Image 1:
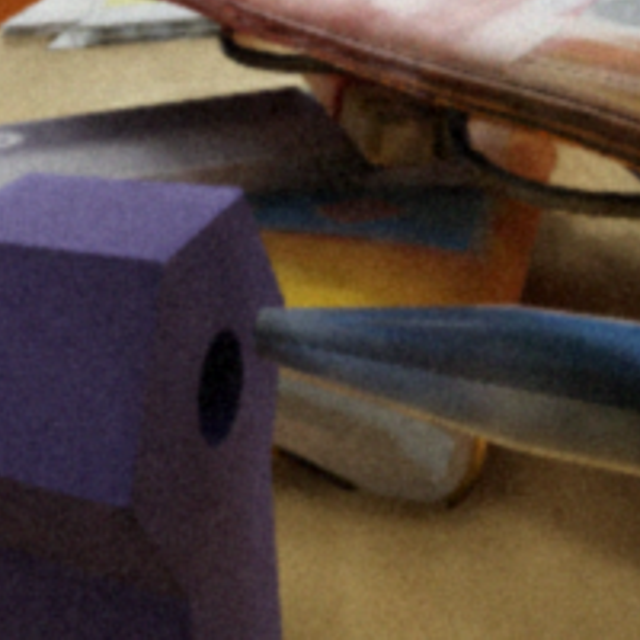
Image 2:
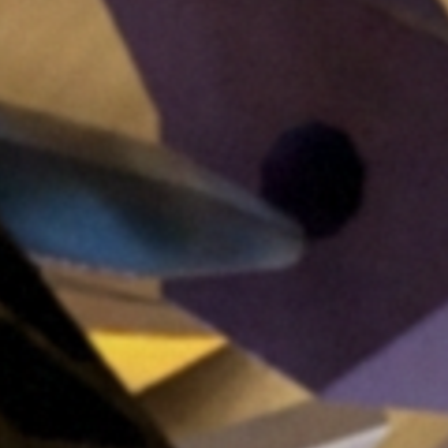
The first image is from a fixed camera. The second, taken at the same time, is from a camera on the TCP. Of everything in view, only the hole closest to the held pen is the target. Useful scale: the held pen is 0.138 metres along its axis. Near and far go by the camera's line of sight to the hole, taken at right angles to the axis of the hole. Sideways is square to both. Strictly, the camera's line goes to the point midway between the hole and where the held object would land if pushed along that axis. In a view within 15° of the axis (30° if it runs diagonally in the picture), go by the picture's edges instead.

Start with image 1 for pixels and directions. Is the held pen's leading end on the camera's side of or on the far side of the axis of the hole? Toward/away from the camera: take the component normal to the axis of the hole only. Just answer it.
far side
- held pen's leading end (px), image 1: (261, 332)
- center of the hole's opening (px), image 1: (221, 386)
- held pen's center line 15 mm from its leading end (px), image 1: (449, 362)
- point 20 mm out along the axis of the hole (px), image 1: (479, 433)
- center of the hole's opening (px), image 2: (311, 181)
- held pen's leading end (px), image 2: (282, 240)
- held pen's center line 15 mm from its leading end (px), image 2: (169, 218)
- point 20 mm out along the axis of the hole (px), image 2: (166, 147)
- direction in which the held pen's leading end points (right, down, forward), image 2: [0.65, 0.23, 0.73]
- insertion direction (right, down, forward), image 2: [0.63, 0.22, 0.74]
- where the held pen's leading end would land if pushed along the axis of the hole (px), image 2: (299, 243)
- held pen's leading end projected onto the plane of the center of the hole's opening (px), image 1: (233, 328)
